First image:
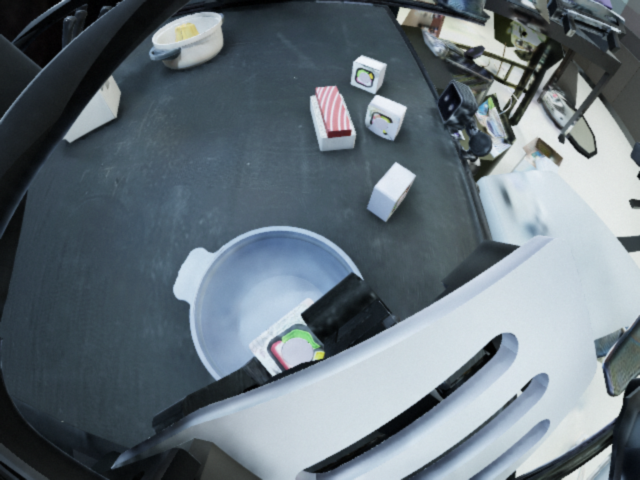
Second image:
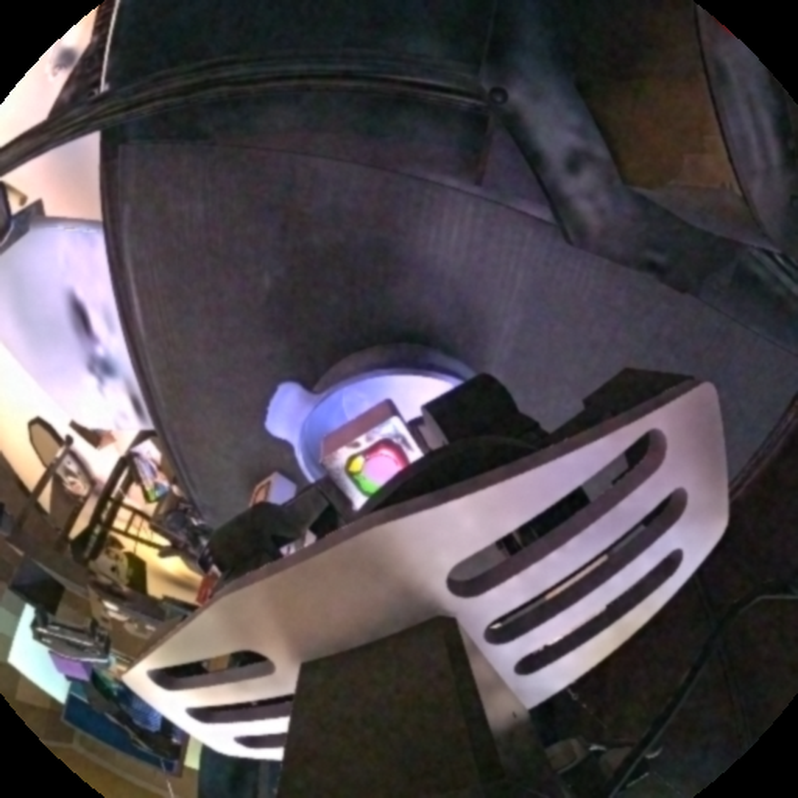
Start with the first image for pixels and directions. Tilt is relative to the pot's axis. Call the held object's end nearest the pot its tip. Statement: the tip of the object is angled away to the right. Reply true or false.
true
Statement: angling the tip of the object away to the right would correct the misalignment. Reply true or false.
false
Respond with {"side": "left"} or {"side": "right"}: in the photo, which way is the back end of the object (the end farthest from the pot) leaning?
{"side": "left"}
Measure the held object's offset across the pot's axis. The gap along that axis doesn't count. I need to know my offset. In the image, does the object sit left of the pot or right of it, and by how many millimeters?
Right of it, 17 mm
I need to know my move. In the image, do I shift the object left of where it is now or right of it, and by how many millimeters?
Left of it, 17 mm
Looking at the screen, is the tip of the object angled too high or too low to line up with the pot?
Too high
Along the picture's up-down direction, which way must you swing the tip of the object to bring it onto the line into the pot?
Downward
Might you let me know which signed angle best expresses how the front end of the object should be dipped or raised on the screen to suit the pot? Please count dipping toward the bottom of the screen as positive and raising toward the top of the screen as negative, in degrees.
+19°
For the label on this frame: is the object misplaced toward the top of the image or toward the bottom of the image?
Bottom
